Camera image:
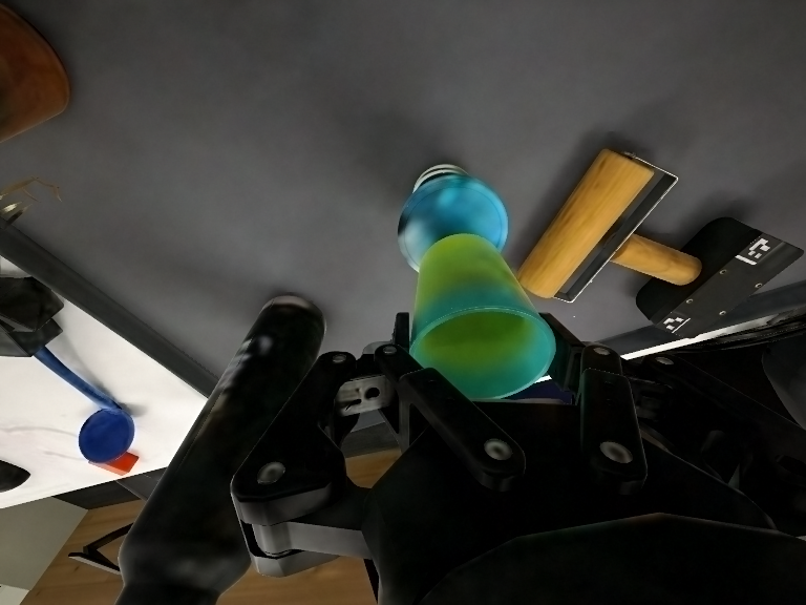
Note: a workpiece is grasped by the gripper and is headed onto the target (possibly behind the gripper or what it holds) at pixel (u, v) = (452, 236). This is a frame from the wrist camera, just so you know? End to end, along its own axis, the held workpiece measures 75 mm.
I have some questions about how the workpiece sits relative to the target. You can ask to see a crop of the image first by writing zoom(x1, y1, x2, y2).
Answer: zoom(280, 120, 560, 400)
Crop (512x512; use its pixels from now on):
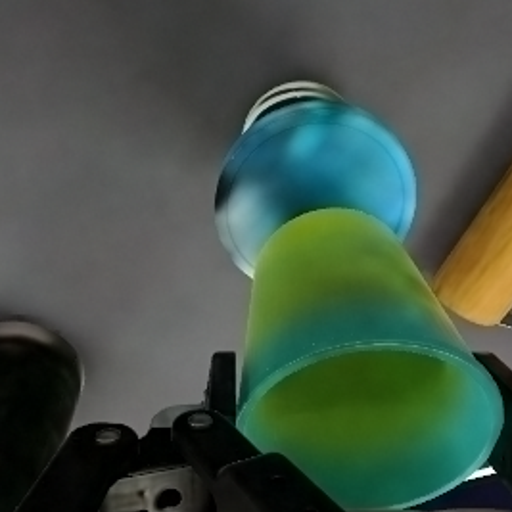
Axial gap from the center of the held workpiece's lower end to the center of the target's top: 18.1 mm
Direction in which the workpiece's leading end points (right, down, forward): [0.02, -0.64, 0.77]
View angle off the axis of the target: 27°
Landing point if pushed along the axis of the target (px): (322, 246)
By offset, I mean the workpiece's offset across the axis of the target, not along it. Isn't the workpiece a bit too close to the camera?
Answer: No
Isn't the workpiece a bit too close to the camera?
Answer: No
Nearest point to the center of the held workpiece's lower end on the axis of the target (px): (319, 236)
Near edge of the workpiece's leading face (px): (313, 208)
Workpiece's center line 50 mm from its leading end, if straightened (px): (349, 366)
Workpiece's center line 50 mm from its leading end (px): (349, 371)
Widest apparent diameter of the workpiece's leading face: 149 px
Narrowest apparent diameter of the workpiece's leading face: 120 px
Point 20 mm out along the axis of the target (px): (320, 239)
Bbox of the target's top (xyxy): [214, 109, 415, 295]
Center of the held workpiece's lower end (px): (327, 272)
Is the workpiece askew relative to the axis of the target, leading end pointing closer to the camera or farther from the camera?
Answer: Closer
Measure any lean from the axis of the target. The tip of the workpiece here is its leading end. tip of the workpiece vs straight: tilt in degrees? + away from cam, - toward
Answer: -2°
